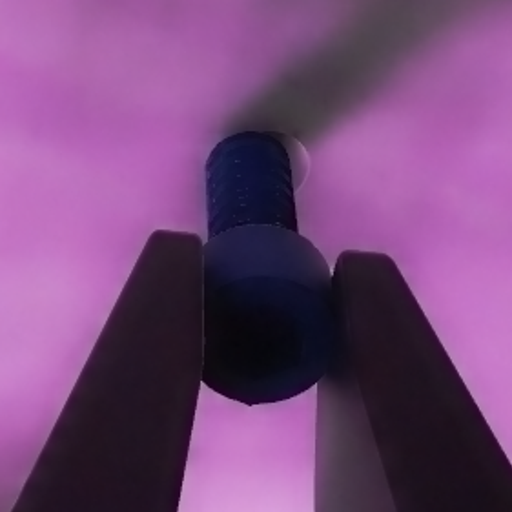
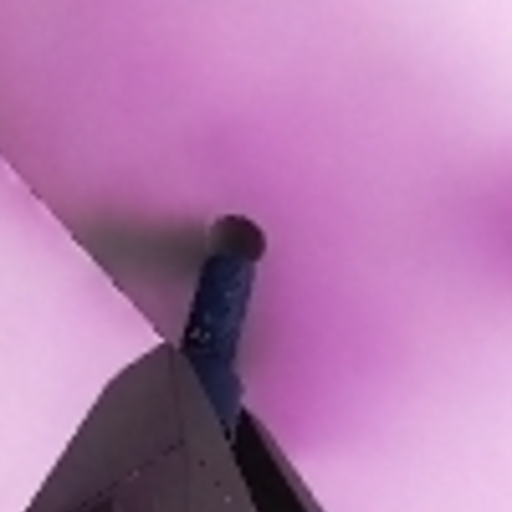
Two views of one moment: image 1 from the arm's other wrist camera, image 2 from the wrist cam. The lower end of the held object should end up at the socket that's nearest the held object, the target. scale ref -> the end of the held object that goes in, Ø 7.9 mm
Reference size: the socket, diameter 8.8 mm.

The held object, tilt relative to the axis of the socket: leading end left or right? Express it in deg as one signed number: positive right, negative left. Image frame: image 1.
7
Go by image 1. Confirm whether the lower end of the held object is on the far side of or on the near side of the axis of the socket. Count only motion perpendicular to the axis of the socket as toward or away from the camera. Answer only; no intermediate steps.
near side
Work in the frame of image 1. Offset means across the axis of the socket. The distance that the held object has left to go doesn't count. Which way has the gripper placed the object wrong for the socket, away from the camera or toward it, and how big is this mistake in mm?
Toward the camera, 3 mm.
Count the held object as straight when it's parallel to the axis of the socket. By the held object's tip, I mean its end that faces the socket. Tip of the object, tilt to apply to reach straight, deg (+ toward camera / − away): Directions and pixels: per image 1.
11°
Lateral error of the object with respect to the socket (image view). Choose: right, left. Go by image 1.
Left
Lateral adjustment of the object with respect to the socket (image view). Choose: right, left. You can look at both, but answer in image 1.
Right
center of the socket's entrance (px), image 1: (262, 170)
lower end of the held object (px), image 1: (247, 165)
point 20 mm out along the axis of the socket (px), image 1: (313, 312)
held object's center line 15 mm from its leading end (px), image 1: (254, 253)
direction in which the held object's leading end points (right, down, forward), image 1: [-0.03, -0.38, 0.92]
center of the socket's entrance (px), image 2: (235, 240)
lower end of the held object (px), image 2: (229, 269)
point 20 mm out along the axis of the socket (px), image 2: (201, 326)
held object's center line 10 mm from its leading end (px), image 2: (214, 322)
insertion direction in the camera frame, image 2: [0.18, -0.43, 0.89]
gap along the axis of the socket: 3 mm
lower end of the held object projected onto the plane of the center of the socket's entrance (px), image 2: (233, 259)
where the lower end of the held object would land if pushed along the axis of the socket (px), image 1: (242, 149)
